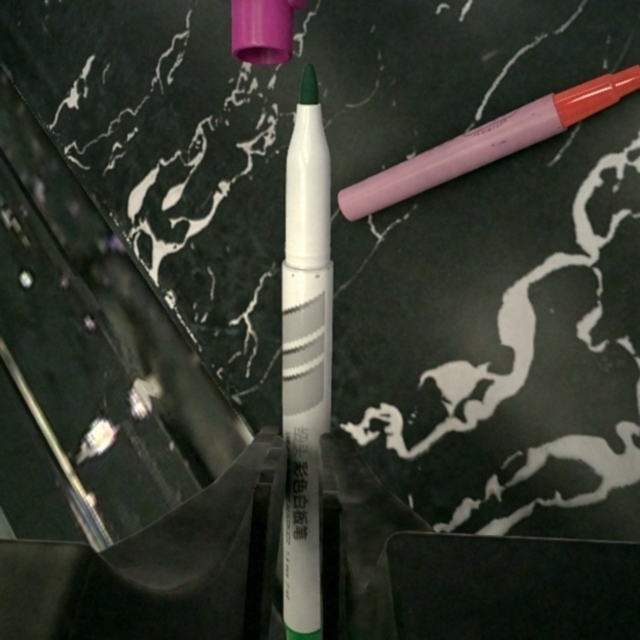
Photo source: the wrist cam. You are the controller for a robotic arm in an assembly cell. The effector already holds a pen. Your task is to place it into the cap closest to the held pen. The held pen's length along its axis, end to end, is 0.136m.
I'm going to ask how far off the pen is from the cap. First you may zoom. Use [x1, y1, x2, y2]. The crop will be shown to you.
[240, 0, 490, 250]
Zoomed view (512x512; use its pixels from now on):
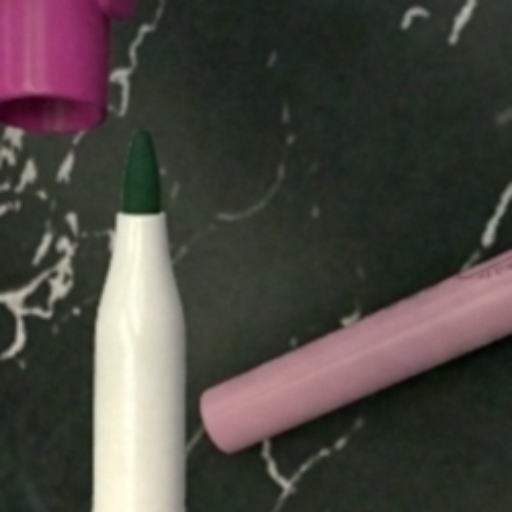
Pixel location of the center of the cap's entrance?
(46, 114)
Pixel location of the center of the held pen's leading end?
(142, 128)
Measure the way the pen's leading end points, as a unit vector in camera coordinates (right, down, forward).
[0.01, -0.92, -0.39]
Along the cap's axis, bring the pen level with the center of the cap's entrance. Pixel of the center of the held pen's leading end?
(142, 102)
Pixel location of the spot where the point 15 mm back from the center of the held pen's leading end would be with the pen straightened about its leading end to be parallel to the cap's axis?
(138, 309)
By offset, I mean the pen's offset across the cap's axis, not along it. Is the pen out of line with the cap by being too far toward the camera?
Yes
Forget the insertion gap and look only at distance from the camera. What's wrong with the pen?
Too close to the camera.
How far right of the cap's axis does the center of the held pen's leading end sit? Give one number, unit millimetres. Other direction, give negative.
8
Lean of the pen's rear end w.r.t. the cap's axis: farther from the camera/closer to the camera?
Farther
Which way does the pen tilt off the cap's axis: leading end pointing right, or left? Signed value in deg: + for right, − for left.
-1
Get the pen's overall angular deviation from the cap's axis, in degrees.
19
